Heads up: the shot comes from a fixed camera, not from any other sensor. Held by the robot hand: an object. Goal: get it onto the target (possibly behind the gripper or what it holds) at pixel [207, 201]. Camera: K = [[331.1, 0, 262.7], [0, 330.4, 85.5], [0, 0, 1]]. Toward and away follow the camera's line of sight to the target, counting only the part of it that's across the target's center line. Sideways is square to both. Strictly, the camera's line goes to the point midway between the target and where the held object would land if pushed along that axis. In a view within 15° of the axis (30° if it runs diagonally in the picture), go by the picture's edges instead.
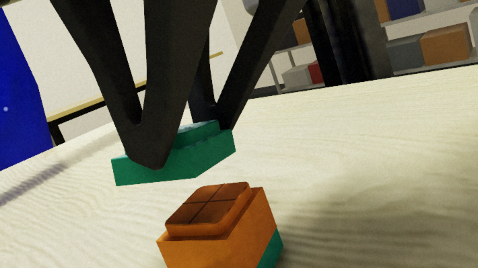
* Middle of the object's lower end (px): (180, 167)
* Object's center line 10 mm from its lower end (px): (175, 141)
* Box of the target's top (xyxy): [159, 179, 251, 225]

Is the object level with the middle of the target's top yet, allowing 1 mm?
No
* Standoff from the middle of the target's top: 17.5 mm
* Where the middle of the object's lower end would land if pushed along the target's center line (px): (197, 208)

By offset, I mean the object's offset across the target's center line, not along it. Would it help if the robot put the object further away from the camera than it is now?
Yes

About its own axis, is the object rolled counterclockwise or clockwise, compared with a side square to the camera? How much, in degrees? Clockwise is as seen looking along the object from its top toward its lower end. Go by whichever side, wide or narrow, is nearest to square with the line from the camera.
Clockwise, 35.8 degrees

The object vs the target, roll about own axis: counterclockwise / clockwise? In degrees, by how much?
Counterclockwise, 6.4 degrees

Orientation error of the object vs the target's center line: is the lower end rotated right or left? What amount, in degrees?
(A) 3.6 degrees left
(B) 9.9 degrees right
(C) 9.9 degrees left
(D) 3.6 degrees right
C

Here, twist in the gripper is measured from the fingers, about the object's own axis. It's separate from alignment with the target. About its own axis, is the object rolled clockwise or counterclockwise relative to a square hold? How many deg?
Counterclockwise, 12.4 degrees

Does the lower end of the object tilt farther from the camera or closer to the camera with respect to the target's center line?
Closer

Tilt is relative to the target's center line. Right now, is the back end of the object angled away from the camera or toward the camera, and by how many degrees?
Away from the camera, 6.6 degrees
